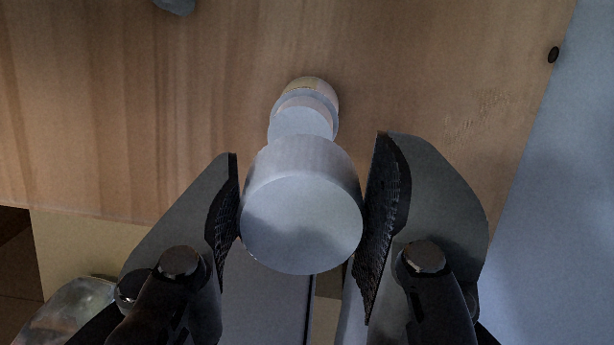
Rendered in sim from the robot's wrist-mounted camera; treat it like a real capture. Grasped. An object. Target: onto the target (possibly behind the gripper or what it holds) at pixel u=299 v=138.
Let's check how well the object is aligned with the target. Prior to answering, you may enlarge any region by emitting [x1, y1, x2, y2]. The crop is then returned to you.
[170, 80, 410, 320]
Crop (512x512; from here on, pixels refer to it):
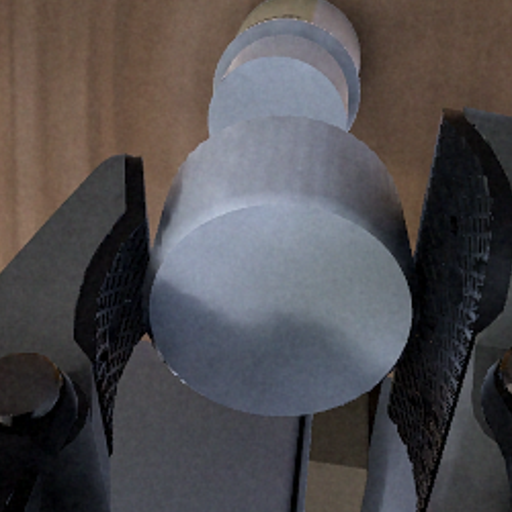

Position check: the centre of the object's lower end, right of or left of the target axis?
Right

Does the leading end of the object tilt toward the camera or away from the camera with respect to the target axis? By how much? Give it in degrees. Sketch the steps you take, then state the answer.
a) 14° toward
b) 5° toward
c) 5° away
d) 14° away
Leading end at (283, 224)
20 mm back along its center line: (281, 299)
If it were straight, that would be at (270, 286)
The difference has a component of 11.5 px away from the camera
At about 6.55 px/mm, that's 11.5 / 6.55 = 1.8 mm
Its rear end leans asin(1.8 / 20) = 5° that way, so its leading end points toward the camera
Final answer: b

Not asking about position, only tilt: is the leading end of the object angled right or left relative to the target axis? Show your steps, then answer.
Leading end at (283, 224)
20 mm back along its center line: (281, 299)
If it were straight, that would be at (270, 286)
The difference has a component of 13.5 px right
At about 7.5 px/mm, that's 13.5 / 7.5 = 1.8 mm
Its rear end leans asin(1.8 / 20) = 5° that way, so its leading end points left
Final answer: Left

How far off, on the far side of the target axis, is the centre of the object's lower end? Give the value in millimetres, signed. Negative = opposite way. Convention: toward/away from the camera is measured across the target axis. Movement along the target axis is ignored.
-7.7

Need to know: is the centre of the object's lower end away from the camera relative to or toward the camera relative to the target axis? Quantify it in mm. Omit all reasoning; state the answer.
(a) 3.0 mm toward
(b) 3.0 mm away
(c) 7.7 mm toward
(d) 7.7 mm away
c
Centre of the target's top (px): (276, 124)
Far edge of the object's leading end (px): (258, 317)
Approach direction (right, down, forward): [0.07, -0.39, 0.92]
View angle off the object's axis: 31°
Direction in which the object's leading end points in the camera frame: [0.01, -0.48, 0.88]
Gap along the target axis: 68.2 mm
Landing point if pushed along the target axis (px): (308, 99)
